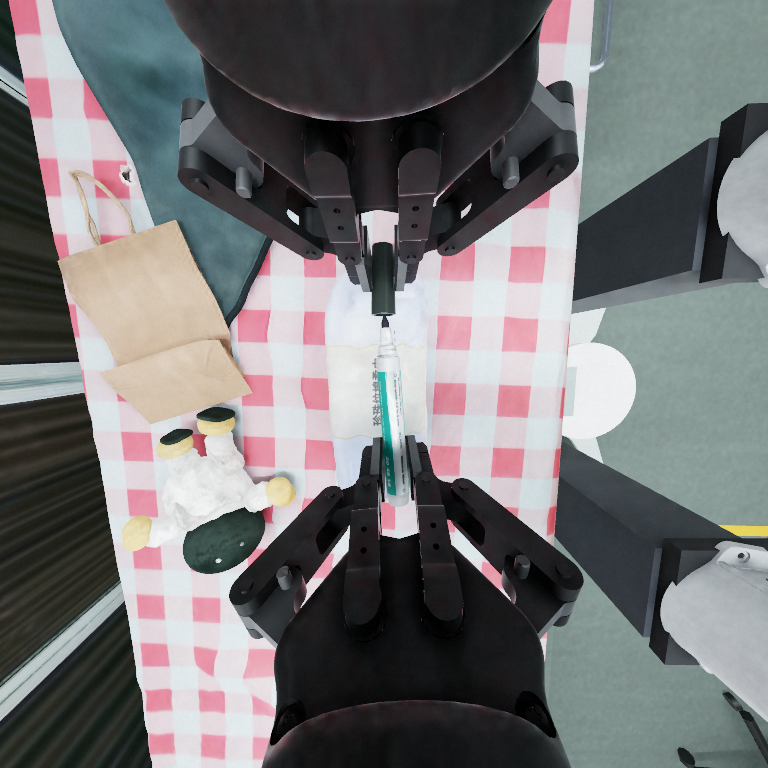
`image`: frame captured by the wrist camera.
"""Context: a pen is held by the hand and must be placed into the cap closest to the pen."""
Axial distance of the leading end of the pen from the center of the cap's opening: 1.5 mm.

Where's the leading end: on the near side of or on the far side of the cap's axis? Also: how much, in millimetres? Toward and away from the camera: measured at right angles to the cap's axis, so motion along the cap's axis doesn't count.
Can't tell exactly from this view: somewhere between 19 mm to the near side and 3 mm to the far side. A closer look or another angle would help.
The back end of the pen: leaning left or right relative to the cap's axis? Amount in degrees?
right, 4 degrees
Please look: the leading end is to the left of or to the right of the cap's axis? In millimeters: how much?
right, 1 mm
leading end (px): (384, 316)
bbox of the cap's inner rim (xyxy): [374, 313, 393, 316]
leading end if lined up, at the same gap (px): (383, 317)
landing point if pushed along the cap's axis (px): (384, 314)
